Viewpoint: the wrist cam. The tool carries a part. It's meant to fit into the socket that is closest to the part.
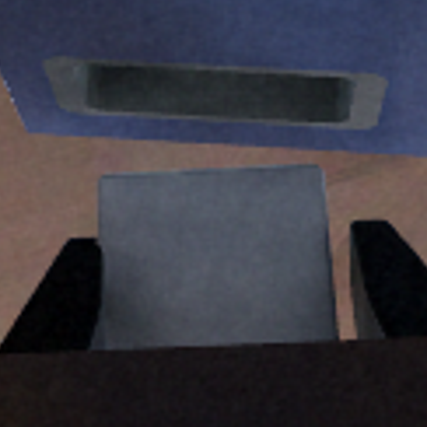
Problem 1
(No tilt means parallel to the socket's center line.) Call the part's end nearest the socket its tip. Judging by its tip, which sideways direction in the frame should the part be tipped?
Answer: Right
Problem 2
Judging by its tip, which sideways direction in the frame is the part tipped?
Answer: Left
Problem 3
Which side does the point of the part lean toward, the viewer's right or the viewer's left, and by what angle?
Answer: The viewer's left, 7°
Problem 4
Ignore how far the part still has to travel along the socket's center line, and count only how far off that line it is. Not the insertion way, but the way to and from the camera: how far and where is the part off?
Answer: 5 mm too far from the camera
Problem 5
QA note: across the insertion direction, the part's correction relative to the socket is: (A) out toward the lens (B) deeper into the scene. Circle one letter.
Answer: A
